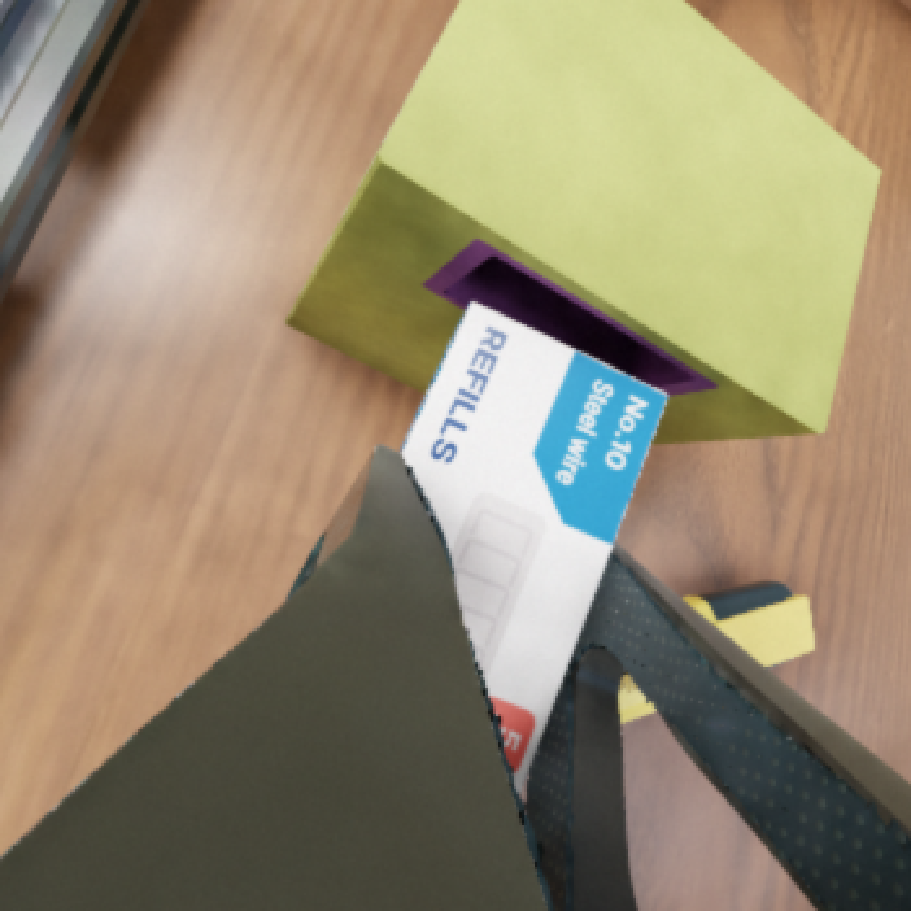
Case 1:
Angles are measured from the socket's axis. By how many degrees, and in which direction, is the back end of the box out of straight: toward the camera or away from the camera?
6°, away from the camera
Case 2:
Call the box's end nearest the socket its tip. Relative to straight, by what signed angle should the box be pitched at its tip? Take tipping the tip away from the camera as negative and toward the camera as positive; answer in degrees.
-6°
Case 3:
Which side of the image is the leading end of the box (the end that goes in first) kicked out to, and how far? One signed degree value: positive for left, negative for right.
-2°
